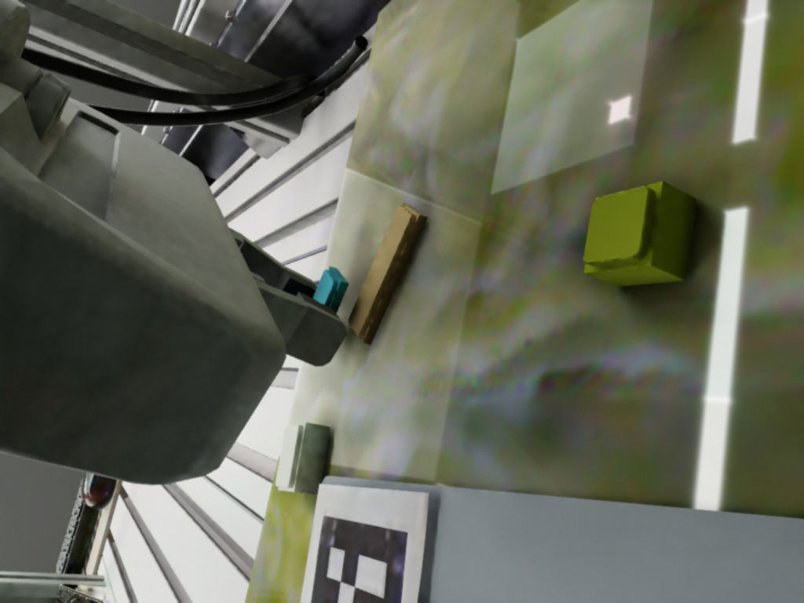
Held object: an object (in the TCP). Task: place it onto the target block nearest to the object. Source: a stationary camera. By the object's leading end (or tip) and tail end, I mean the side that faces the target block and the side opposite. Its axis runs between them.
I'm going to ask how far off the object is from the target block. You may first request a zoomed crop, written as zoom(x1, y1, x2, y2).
zoom(210, 140, 520, 450)
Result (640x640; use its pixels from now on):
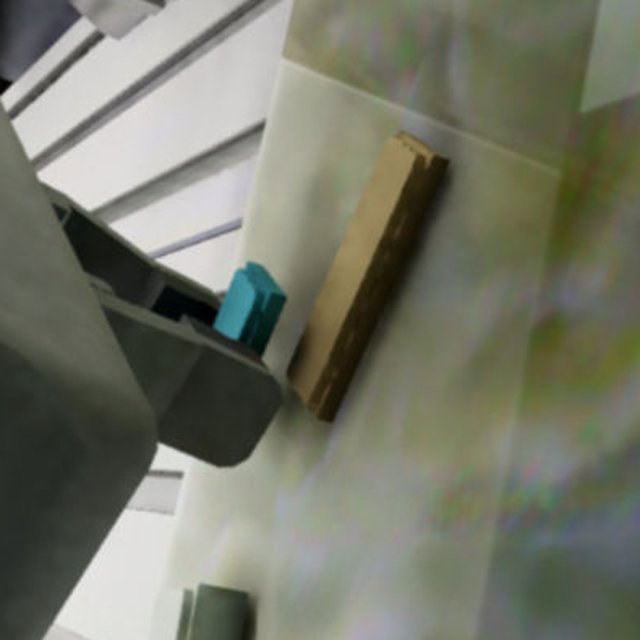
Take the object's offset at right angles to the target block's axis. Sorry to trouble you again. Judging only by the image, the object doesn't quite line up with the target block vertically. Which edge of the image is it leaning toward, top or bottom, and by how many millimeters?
Bottom, 20 mm
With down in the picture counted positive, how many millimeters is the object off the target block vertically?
20 mm
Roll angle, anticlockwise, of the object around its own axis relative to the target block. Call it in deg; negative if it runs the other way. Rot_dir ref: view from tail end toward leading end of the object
0
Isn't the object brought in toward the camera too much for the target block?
No
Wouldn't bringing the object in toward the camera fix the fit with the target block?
Yes
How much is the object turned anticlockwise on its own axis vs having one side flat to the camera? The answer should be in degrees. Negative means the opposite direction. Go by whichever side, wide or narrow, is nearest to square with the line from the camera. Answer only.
-19
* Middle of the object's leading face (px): (242, 359)
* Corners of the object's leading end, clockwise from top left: (263, 265), (288, 297), (220, 456), (200, 417)
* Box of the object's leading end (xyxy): [200, 265, 288, 456]
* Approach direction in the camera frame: [0.85, 0.26, 0.46]
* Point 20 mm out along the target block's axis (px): (238, 233)
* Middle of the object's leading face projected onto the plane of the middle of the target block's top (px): (262, 365)
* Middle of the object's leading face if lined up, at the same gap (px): (325, 262)
